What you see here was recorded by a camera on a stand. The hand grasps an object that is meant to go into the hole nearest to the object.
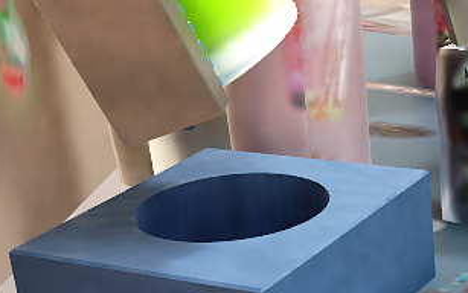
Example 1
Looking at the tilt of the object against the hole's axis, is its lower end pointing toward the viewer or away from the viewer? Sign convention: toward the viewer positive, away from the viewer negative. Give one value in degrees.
-2

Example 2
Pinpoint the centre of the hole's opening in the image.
(231, 205)

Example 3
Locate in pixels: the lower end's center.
(218, 63)

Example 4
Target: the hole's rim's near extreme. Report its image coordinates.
(236, 240)

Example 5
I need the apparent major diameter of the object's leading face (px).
192

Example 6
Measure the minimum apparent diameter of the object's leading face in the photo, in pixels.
46

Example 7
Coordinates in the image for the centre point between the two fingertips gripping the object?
(208, 64)

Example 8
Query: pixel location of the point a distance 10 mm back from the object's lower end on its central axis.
(191, 23)

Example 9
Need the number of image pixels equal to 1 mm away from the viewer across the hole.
1.5

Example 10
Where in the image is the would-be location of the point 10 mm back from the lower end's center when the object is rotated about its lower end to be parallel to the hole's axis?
(212, 16)

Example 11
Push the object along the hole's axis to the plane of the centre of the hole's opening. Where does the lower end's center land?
(236, 205)
